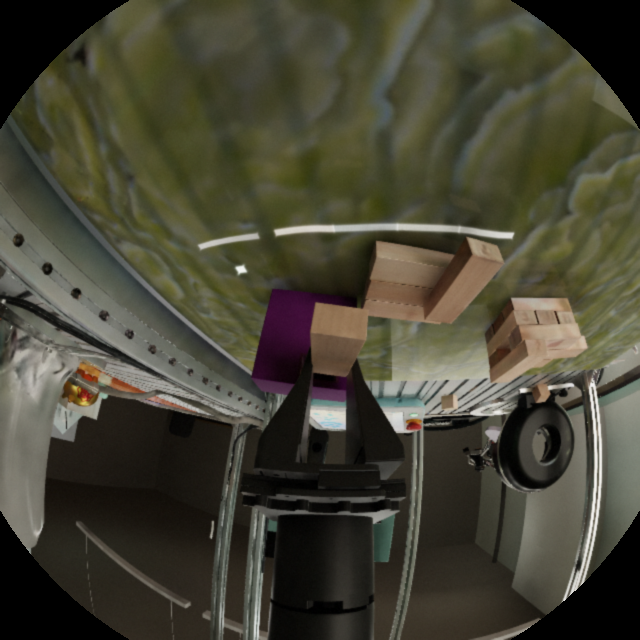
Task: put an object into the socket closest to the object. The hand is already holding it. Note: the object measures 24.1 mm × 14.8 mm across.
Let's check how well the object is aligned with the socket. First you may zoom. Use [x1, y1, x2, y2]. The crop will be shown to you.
[260, 270, 390, 400]
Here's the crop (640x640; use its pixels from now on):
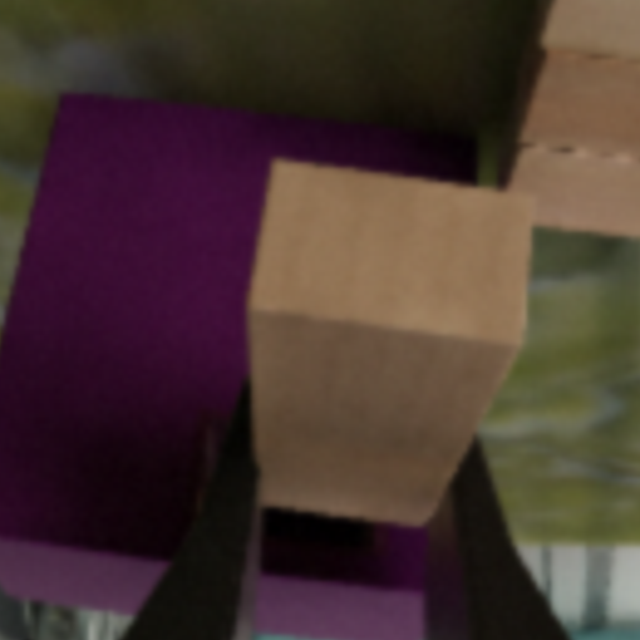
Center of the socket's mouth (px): (290, 482)
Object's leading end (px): (347, 466)
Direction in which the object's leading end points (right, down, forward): [-0.02, 0.42, 0.91]
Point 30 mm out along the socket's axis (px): (296, 411)
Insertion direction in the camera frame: [-0.03, 0.48, 0.88]
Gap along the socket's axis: 12.9 mm
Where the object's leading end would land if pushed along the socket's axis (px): (341, 494)
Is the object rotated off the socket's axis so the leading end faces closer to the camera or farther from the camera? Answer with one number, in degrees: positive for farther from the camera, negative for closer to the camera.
4.0
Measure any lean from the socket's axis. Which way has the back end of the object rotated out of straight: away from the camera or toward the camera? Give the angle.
Toward the camera, 4.0°
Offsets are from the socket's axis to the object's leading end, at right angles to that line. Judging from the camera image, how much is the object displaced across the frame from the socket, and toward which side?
8.0 mm toward the right
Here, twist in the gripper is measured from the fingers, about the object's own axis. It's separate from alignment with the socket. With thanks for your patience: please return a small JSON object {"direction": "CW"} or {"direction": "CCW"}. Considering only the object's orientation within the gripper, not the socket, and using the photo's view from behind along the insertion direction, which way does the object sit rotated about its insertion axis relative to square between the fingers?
{"direction": "CW"}
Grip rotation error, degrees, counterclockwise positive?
-5.6°
